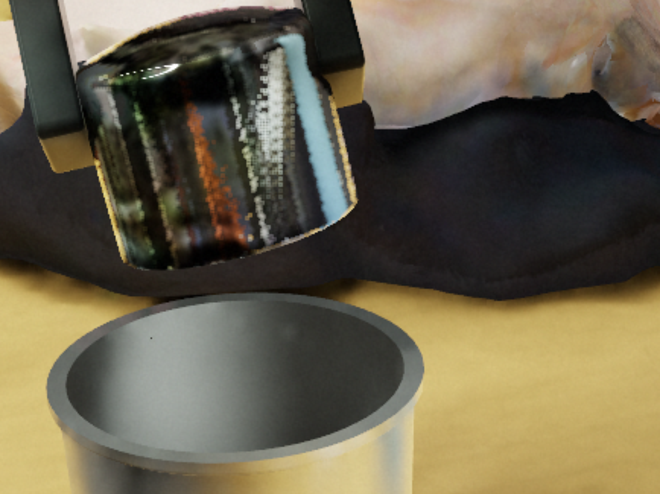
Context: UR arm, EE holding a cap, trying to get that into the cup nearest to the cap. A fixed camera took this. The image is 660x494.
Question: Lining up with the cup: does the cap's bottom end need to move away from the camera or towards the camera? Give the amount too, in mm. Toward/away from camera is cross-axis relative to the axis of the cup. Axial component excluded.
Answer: Towards, 11.6 mm

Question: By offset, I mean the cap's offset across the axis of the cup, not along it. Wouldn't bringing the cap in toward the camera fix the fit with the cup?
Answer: Yes

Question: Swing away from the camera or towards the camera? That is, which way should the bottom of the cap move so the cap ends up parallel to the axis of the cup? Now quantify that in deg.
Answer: Away, 10°

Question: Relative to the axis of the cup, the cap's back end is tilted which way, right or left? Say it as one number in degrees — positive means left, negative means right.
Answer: 11
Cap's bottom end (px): [240, 230]
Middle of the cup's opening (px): [234, 377]
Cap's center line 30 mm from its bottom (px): [189, 41]
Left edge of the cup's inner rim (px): [65, 388]
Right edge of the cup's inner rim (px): [404, 366]
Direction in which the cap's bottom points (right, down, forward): [0.26, 0.93, 0.27]
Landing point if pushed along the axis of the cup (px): [247, 343]
